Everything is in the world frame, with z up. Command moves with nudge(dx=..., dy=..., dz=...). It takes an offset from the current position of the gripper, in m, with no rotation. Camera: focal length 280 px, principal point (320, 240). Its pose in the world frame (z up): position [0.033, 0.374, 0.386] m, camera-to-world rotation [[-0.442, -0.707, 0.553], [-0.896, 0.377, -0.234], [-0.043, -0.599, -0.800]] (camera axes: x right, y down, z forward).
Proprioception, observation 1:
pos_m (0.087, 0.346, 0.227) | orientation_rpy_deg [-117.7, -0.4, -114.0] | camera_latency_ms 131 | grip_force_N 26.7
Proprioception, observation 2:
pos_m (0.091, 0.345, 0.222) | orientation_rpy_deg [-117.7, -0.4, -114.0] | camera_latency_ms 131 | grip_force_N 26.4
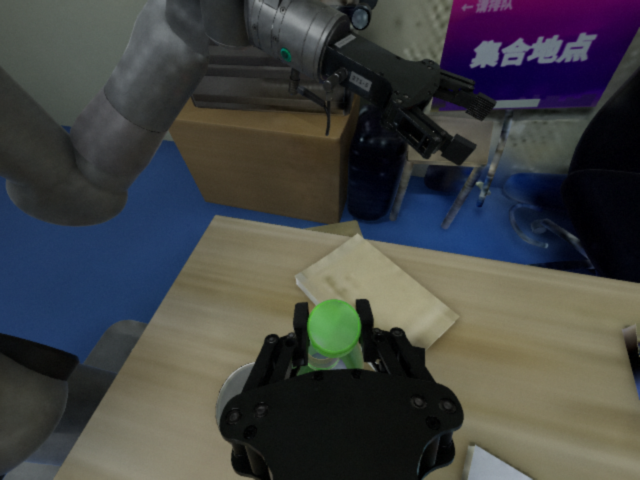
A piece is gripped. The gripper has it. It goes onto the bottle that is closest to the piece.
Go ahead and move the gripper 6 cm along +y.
nudge(dx=0.000, dy=0.060, dz=0.000)
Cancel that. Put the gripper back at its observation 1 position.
nudge(dx=-0.004, dy=0.001, dz=0.005)
